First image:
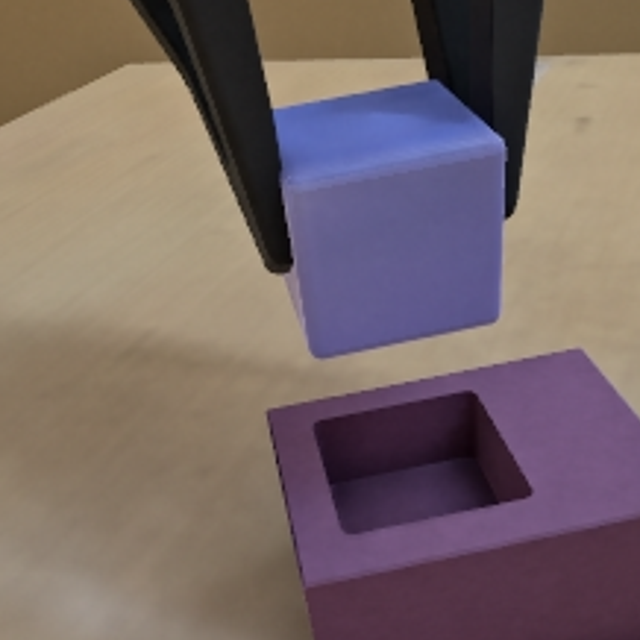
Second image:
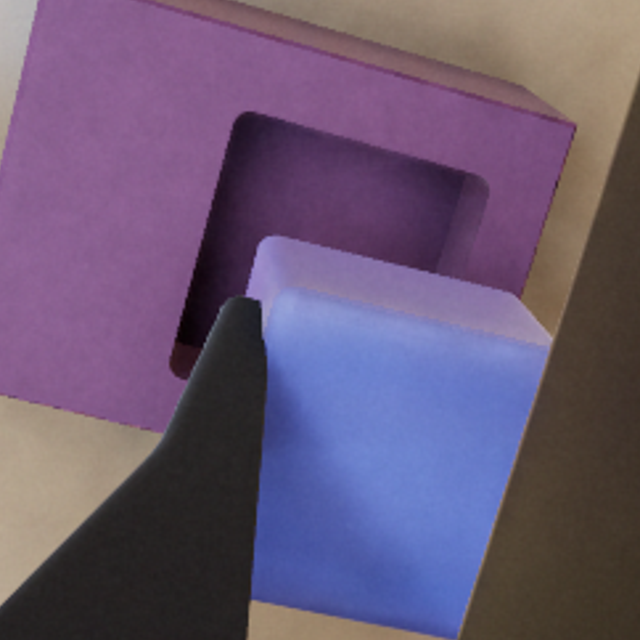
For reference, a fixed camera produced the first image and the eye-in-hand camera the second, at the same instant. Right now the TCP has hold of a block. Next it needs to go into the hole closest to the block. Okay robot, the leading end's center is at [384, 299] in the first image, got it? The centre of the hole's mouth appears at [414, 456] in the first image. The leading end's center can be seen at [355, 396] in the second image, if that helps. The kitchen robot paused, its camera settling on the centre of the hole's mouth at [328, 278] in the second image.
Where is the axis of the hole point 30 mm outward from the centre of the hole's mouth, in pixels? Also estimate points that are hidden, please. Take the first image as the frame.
[404, 296]

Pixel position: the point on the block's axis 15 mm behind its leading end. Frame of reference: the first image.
[376, 204]

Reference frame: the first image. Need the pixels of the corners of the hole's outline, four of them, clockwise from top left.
[310, 421], [474, 389], [536, 496], [343, 536]

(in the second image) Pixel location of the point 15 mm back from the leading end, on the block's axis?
[373, 439]

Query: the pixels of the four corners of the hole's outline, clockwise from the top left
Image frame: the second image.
[237, 107], [494, 179], [413, 436], [165, 375]

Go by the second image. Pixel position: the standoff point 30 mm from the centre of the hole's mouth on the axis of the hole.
[355, 348]

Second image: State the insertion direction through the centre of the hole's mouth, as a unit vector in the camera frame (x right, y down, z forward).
[-0.12, -0.33, 0.94]

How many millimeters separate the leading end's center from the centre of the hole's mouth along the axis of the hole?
27 mm

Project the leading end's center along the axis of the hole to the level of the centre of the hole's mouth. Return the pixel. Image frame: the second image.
[331, 326]

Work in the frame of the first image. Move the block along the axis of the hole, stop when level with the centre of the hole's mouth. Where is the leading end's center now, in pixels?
[395, 440]

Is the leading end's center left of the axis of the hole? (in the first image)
yes

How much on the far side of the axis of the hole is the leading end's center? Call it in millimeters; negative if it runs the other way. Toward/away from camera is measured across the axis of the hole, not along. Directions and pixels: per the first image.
+5

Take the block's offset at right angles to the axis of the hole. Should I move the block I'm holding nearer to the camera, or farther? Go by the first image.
I should move it nearer.

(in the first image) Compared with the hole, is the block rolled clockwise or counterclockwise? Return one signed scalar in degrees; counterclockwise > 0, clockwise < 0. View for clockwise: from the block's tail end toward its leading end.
+1.1

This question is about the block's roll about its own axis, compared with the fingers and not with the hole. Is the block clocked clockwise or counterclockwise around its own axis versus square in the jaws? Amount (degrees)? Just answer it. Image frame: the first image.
0.4° clockwise
